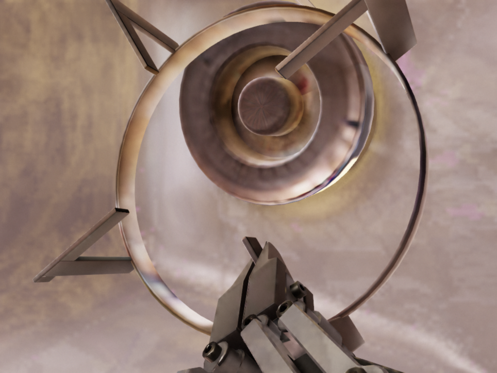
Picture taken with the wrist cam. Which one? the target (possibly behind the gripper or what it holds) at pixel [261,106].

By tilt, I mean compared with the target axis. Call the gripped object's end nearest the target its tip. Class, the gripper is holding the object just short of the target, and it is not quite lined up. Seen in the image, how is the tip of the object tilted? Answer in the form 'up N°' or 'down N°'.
down 16.6°
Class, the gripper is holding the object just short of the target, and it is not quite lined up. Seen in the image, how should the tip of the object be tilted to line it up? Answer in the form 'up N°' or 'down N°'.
up 16.6°
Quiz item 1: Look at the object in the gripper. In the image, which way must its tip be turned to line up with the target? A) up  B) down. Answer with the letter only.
A
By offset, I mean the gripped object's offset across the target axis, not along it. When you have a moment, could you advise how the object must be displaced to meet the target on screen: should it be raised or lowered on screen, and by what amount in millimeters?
Raised, 40.4 mm
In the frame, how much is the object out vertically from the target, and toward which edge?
40.4 mm, toward the bottom edge
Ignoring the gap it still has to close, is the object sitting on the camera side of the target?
Yes
